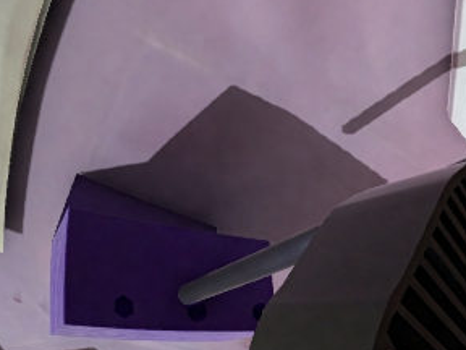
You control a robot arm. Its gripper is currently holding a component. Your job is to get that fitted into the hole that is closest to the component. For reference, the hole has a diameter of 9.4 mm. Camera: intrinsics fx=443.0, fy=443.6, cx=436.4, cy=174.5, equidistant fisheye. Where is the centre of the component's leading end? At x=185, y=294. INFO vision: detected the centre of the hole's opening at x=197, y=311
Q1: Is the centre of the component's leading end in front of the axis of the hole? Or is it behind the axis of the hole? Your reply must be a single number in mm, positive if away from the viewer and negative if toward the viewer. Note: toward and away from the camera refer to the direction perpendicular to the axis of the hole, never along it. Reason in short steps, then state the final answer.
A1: Leading end at x=185, y=294, hole at x=197, y=311
Gap along the axis ≈ 8.9 mm
Pushed straight in, it lands at x=177, y=298
Its miss has a component of 13.4 px toward the viewer
Scale that way ≈ 2.06 px/mm
Offset = 13.4 / 2.06 = 6.5 mm
Answer: -6.5

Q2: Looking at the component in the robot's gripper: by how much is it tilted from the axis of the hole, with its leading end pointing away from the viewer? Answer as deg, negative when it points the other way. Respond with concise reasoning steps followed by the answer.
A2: Leading end at x=185, y=294
50 mm back along its center line: x=249, y=269
If it were straight, that would be at x=246, y=269
The difference has a component of 2.0 px away from the viewer
At about 2.58 px/mm, that's 2.0 / 2.58 = 0.8 mm
Its back end leans asin(0.8 / 50) = 1° that way, so its leading end points toward the viewer
Answer: -1
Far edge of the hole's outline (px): x=206, y=307
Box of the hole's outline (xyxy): [187, 300, 206, 322]
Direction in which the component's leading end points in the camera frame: [-0.81, 0.36, 0.47]
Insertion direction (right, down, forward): [-0.80, 0.36, 0.48]
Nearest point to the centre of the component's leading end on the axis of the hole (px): x=205, y=308
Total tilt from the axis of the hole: 1°
